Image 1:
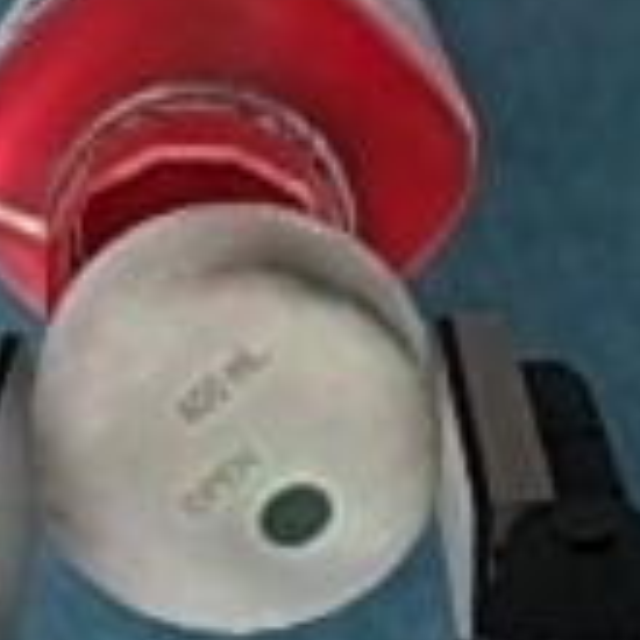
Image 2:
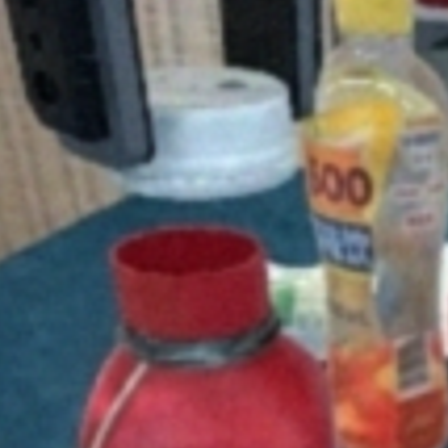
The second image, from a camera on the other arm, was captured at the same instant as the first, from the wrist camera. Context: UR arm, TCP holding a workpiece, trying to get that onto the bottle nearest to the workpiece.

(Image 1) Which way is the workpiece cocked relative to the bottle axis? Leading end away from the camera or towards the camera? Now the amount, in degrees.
0°
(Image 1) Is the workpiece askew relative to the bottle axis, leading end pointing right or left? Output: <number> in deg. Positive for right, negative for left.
+1
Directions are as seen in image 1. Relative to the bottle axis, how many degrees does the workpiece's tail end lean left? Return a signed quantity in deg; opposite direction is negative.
+1
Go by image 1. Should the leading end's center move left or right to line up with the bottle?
left
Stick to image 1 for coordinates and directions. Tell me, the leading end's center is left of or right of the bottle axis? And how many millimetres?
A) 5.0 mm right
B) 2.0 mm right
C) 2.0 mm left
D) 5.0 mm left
A
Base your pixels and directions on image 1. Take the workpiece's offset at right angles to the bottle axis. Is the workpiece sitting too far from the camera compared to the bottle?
Yes
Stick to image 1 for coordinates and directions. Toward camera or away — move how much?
3.1 mm toward the camera.
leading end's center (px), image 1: [237, 384]
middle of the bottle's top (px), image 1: [194, 289]
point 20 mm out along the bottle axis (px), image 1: [189, 363]
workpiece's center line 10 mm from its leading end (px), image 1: [234, 427]
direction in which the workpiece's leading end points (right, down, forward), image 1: [0.03, -0.23, 0.97]
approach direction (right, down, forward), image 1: [0.01, -0.23, 0.97]
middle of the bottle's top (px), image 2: [187, 250]
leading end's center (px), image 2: [203, 170]
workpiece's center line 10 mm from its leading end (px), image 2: [196, 123]
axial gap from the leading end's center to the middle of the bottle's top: 17.8 mm
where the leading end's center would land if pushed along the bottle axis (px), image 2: [214, 248]
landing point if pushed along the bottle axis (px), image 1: [238, 316]
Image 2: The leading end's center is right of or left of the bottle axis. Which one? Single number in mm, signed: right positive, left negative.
+5.9
